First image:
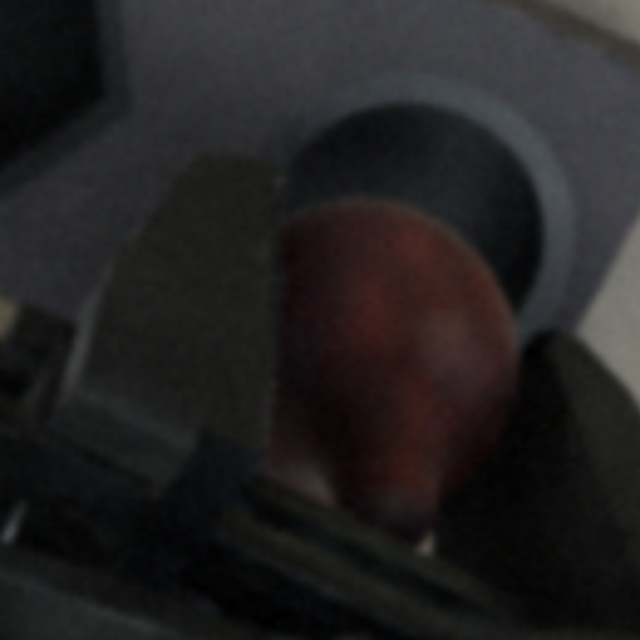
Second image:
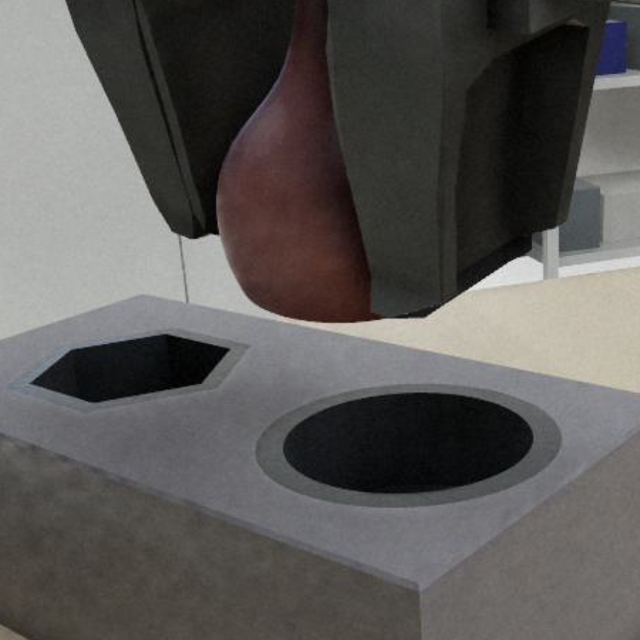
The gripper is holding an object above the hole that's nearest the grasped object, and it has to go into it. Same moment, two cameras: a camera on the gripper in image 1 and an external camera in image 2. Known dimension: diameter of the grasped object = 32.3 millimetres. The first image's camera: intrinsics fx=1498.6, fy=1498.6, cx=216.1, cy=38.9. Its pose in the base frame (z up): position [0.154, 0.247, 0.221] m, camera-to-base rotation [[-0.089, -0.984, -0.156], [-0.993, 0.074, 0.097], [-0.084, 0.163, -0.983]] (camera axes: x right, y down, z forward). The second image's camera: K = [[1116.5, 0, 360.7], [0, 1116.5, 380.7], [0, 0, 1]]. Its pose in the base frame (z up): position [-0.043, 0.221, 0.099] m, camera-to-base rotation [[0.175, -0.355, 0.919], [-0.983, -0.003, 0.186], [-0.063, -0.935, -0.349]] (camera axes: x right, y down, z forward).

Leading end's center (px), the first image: (356, 313)
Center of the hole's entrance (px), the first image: (405, 236)
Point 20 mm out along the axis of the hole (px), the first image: (413, 288)
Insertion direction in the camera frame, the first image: [0.08, -0.16, 0.98]
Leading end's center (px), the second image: (347, 276)
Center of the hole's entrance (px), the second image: (407, 437)
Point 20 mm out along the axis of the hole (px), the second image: (400, 299)
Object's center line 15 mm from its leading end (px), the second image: (342, 166)
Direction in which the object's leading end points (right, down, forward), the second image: [0.04, 0.87, 0.49]
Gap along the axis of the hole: 23.6 mm
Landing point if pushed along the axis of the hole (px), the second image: (358, 441)
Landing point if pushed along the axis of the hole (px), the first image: (354, 249)

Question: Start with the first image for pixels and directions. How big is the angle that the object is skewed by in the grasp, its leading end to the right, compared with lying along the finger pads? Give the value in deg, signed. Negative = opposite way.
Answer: 0

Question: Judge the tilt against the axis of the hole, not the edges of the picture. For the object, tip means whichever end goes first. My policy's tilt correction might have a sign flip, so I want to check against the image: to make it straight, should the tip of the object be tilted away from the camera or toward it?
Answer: The tip should be tilted away from the camera.

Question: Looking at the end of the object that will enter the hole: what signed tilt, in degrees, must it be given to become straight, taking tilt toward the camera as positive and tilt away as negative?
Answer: -8°

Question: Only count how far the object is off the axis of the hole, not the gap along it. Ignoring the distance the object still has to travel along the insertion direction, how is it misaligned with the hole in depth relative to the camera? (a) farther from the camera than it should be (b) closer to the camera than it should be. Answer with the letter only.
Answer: a

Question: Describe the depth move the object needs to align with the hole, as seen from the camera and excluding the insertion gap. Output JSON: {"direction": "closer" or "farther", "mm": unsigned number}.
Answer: {"direction": "closer", "mm": 1.3}

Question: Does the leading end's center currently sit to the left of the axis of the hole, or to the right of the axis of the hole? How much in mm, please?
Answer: Left, 6.6 mm

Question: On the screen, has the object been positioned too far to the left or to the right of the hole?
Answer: It has been positioned too far to the left.

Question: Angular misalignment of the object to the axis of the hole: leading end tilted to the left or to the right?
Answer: Left

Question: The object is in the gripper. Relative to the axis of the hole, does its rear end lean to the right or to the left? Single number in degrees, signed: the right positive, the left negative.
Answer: 3

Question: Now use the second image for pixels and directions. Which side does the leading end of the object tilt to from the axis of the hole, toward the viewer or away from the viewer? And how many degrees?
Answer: Away, 9 deg
